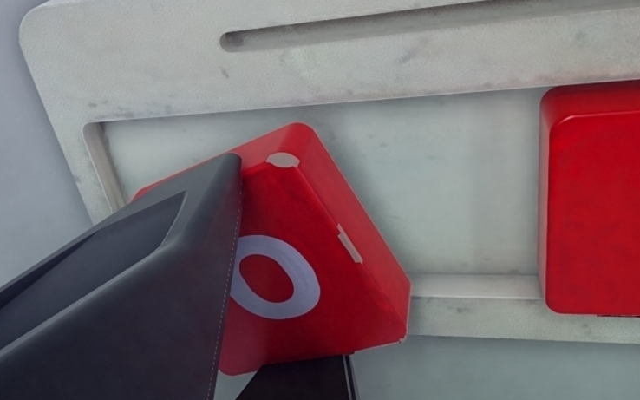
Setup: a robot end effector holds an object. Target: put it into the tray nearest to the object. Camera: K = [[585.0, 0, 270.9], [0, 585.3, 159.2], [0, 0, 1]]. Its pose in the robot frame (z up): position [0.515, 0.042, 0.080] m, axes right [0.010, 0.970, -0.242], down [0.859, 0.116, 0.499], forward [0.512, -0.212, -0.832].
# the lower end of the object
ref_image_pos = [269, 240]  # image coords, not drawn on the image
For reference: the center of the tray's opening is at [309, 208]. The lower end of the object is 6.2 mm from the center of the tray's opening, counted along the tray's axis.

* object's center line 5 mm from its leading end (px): [260, 263]
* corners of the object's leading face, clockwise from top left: [129, 193], [306, 113], [417, 291], [242, 334]
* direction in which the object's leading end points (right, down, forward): [0.26, -0.52, 0.81]
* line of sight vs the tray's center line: 37°
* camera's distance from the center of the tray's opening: 9.0 cm
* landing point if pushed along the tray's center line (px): [279, 216]

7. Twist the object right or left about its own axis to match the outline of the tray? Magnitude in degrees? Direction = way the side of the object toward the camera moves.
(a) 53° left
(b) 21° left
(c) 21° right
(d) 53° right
c

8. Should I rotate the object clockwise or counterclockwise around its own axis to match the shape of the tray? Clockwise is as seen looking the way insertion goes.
clockwise

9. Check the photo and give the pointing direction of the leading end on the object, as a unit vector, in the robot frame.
[-0.03, 0.02, -1.00]

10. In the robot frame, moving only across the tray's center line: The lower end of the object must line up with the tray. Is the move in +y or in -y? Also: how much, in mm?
4.8 mm +y

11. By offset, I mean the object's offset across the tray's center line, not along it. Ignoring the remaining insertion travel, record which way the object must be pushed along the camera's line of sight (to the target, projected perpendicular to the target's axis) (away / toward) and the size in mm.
Toward, 3.5 mm

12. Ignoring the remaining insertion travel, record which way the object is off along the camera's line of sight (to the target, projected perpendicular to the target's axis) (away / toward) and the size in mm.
Away, 3.5 mm

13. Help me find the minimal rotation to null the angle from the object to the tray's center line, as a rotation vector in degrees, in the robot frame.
[-1, -2, 0]

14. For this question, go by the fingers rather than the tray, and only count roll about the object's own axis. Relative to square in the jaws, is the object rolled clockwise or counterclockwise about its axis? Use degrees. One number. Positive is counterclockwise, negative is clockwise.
6

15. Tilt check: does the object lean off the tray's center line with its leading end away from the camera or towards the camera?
towards

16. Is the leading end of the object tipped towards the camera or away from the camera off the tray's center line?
towards

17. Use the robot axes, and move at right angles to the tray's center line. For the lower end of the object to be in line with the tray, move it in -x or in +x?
-x

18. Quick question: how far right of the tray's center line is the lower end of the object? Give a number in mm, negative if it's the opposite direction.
-4.0

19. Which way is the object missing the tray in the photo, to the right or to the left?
It's missing it to the left.

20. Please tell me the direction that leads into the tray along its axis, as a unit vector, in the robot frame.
[0.00, 0.00, -1.00]
